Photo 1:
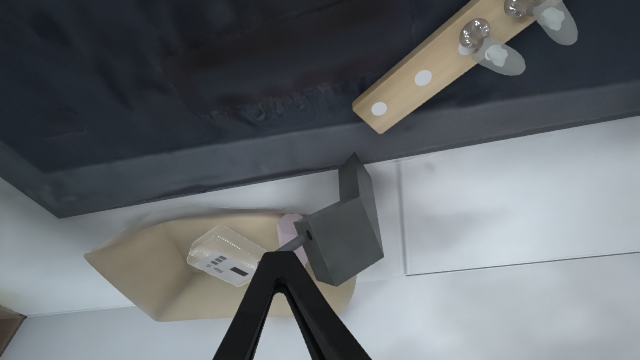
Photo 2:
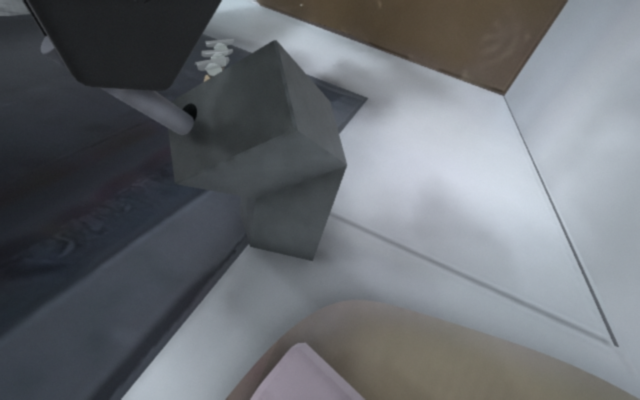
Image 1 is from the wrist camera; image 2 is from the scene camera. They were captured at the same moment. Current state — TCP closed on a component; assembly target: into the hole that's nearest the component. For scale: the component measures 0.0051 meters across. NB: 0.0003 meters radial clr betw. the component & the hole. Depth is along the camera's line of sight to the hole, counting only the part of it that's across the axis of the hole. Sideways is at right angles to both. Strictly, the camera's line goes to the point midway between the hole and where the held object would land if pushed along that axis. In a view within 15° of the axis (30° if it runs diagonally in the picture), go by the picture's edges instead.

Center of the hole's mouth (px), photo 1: [309, 235]
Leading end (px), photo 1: [303, 238]
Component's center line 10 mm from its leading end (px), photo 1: [287, 248]
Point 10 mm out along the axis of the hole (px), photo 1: [292, 243]
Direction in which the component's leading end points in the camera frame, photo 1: [0.72, -0.39, 0.57]
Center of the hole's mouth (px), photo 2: [188, 114]
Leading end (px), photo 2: [185, 125]
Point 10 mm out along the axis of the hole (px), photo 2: [150, 97]
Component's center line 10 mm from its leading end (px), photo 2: [148, 101]
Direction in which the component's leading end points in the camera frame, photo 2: [0.35, 0.26, 0.90]
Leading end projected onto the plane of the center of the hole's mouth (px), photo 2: [193, 128]
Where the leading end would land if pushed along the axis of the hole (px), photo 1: [306, 236]
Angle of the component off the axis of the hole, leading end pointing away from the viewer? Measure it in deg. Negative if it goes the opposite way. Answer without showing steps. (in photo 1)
7
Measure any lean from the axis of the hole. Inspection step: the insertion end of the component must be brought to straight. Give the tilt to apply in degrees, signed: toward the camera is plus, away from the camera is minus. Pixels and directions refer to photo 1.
7°
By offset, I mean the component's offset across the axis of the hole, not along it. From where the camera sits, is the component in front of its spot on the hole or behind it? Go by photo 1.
behind
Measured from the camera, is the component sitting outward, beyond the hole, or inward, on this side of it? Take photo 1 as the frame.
Outward
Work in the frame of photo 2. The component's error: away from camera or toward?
Toward the camera.
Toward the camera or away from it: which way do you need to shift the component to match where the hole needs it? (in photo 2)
Away
